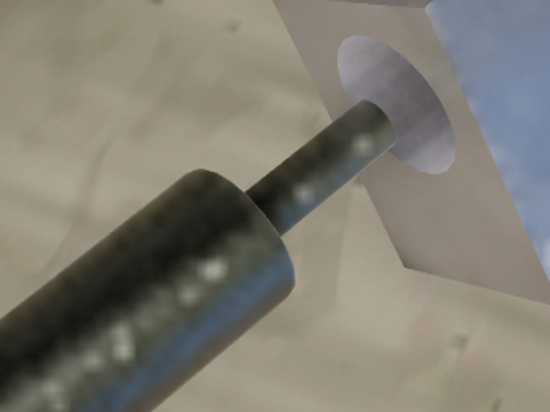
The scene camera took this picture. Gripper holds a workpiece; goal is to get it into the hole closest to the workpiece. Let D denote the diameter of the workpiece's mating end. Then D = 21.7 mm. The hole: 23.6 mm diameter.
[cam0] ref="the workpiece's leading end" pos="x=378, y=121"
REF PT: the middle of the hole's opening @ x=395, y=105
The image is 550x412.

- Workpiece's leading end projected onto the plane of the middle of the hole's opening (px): x=396, y=107
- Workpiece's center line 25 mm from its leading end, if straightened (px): x=249, y=222
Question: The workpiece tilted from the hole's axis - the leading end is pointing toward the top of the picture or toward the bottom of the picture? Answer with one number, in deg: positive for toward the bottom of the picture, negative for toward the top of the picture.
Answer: -1
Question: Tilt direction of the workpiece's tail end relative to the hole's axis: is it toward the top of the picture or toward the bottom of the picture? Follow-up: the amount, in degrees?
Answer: Down, 1°
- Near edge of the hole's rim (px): x=426, y=80
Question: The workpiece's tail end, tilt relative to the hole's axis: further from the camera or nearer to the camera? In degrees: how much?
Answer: Further, 4°
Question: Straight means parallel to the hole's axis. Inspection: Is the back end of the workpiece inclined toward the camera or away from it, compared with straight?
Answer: The back end is inclined 4° away from the camera.
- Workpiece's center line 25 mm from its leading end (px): x=248, y=226
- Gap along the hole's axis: 3.7 mm
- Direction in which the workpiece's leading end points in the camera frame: [0.70, -0.57, 0.42]
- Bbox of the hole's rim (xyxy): [337, 34, 455, 174]
